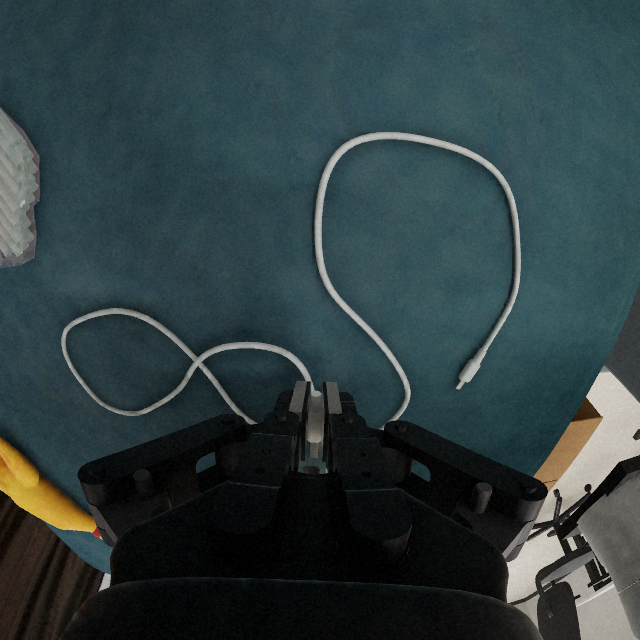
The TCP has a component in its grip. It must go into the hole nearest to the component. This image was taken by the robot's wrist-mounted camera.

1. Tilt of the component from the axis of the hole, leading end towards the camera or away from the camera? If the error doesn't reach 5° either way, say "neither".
neither
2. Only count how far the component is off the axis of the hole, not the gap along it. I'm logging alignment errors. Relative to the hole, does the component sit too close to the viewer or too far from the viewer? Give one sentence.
It sits too far from the viewer.
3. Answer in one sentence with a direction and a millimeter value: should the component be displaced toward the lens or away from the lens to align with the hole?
It should be displaced 10 mm toward the lens.
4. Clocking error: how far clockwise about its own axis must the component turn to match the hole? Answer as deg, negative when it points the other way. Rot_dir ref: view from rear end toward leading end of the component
-1
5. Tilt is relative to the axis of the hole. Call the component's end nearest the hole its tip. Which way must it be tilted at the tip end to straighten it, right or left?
left
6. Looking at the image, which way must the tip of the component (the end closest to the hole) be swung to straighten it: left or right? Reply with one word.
left
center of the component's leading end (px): [314, 448]
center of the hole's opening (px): [311, 479]
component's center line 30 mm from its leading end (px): [315, 405]
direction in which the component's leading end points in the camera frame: [-0.03, 0.88, 0.48]
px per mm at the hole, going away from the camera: 1.6
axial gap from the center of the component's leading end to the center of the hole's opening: 14 mm
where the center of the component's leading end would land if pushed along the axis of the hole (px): [311, 464]
